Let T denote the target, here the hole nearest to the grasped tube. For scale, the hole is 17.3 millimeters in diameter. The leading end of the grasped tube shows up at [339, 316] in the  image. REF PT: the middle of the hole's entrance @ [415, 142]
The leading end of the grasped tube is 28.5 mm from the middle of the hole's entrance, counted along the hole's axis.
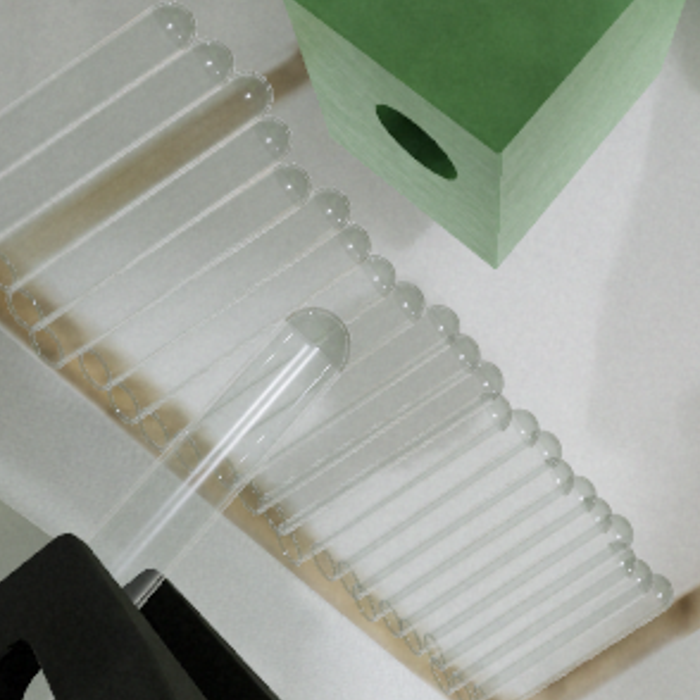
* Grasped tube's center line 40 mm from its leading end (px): [135, 547]
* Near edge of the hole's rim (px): [424, 130]
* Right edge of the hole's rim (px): [456, 179]
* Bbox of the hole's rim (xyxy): [375, 104, 457, 179]
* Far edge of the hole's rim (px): [408, 153]
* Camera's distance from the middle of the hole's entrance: 16.5 cm
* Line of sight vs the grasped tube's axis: 85°
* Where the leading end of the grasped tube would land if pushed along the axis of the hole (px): [465, 173]
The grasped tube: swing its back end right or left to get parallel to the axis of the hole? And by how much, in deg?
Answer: 0°
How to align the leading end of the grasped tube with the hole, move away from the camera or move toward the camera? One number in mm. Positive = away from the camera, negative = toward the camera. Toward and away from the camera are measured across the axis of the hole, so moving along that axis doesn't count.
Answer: 6.2
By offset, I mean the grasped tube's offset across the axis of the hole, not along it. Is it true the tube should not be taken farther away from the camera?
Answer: No
